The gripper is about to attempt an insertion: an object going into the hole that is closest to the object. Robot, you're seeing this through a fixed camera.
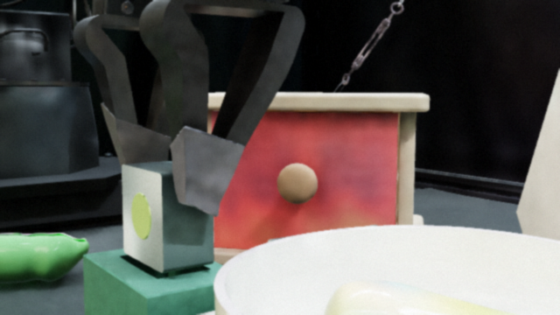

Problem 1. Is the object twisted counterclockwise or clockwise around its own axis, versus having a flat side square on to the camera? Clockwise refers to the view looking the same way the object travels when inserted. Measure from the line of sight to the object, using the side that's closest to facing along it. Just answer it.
Counterclockwise

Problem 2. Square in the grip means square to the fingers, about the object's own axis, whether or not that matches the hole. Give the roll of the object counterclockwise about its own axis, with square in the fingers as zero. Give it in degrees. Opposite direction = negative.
2

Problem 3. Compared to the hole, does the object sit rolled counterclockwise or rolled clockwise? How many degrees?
Counterclockwise, 1°

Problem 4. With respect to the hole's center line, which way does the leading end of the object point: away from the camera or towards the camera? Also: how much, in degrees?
0°

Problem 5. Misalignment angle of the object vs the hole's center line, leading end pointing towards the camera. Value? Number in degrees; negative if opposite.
0

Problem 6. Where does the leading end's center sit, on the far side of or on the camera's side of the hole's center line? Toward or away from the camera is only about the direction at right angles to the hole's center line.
Camera's side

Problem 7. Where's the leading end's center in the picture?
(167, 258)

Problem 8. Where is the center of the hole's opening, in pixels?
(163, 262)

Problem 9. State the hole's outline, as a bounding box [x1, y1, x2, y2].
[117, 248, 211, 279]

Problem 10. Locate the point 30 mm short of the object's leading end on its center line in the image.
(166, 184)

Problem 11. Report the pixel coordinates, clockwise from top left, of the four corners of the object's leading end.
(123, 252), (170, 245), (214, 264), (163, 274)

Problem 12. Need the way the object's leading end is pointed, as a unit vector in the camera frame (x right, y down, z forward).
[0.00, 0.99, 0.11]

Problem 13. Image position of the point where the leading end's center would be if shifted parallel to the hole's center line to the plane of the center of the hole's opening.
(167, 265)

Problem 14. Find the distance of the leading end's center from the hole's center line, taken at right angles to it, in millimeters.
5 mm
